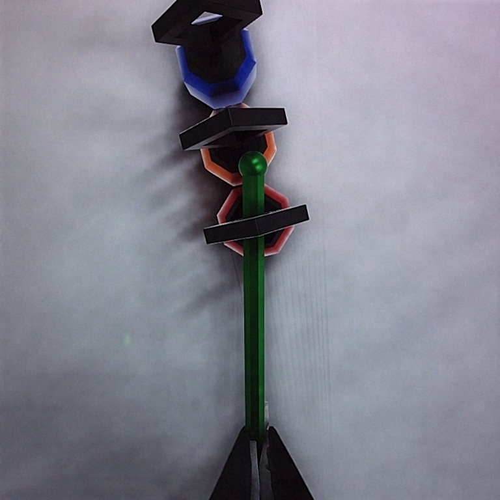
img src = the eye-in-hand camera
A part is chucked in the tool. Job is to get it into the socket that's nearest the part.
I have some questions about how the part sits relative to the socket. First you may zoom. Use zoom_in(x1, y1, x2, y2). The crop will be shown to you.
zoom_in(130, 90, 390, 350)
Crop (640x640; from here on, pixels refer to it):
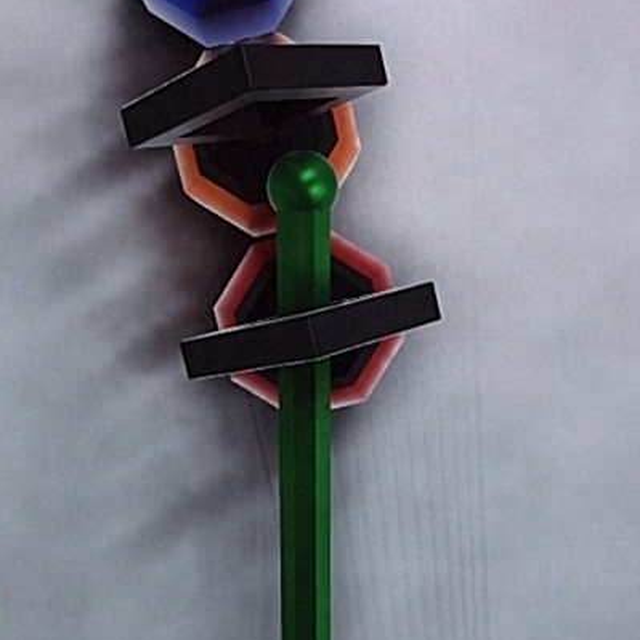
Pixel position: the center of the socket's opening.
(258, 116)
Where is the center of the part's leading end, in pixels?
(302, 149)
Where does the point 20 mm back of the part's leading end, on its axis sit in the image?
(304, 412)
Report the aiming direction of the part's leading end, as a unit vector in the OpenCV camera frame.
[-0.01, -0.98, -0.19]
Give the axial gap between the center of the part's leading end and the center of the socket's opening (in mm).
2.6
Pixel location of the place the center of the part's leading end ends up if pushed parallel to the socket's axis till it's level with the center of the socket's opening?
(294, 114)
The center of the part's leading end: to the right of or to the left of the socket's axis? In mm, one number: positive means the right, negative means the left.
+2.6
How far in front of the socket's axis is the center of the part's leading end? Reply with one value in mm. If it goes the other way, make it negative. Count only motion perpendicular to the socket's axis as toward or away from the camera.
-2.8
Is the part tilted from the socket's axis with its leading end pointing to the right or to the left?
right
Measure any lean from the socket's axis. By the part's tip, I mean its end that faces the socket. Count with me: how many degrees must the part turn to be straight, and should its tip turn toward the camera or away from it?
5 degrees, away from the camera.
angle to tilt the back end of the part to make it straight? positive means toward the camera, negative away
+5°
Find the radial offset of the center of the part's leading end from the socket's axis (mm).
3.8
